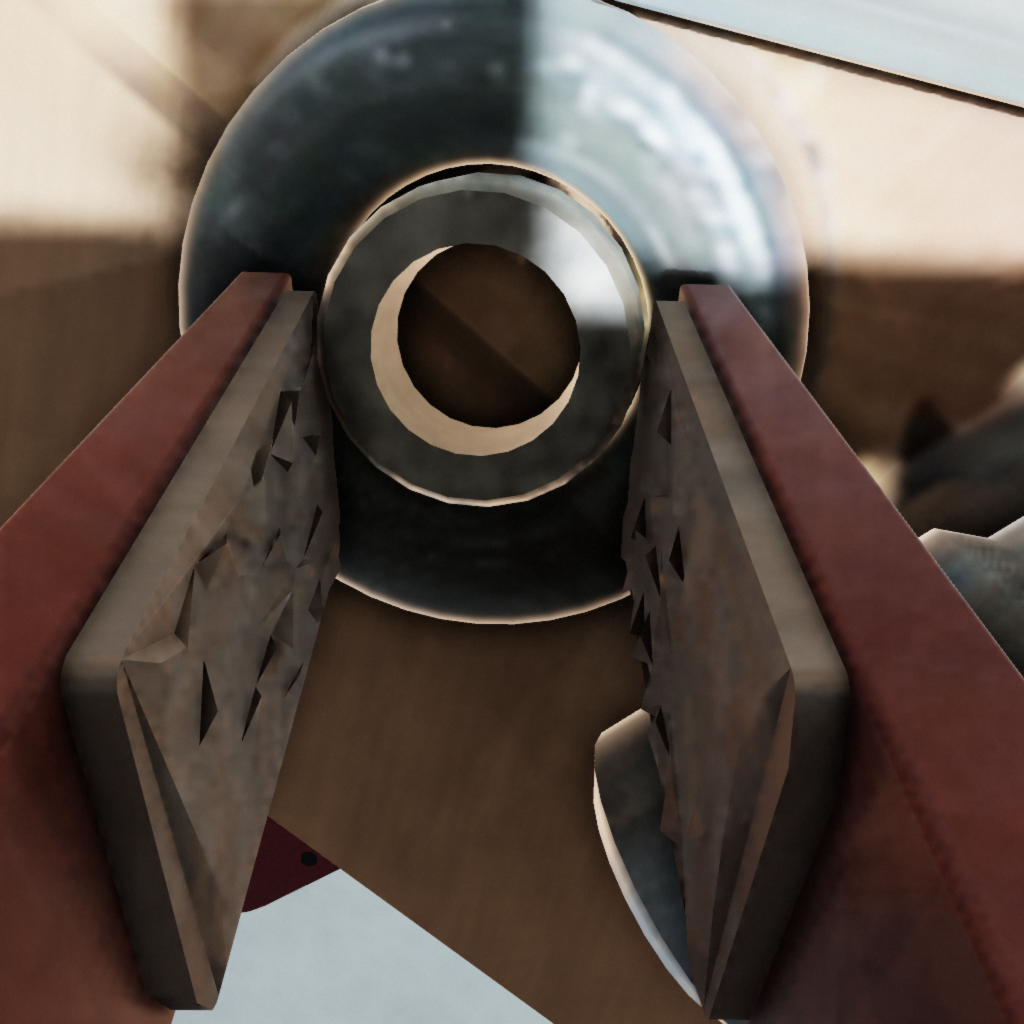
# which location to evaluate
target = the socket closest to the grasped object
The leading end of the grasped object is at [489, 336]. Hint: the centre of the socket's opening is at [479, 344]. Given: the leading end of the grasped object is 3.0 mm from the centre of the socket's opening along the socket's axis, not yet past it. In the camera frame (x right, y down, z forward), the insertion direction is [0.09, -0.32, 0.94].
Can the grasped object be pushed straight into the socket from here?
Yes. It's lined up and straight, so slide it straight in.
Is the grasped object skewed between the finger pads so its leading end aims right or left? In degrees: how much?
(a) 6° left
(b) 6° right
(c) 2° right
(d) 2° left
b
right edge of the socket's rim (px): [695, 347]
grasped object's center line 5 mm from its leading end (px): [480, 346]
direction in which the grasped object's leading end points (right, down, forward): [0.09, -0.32, 0.94]
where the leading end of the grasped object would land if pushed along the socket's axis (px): [493, 330]
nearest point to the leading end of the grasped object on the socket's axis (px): [474, 350]
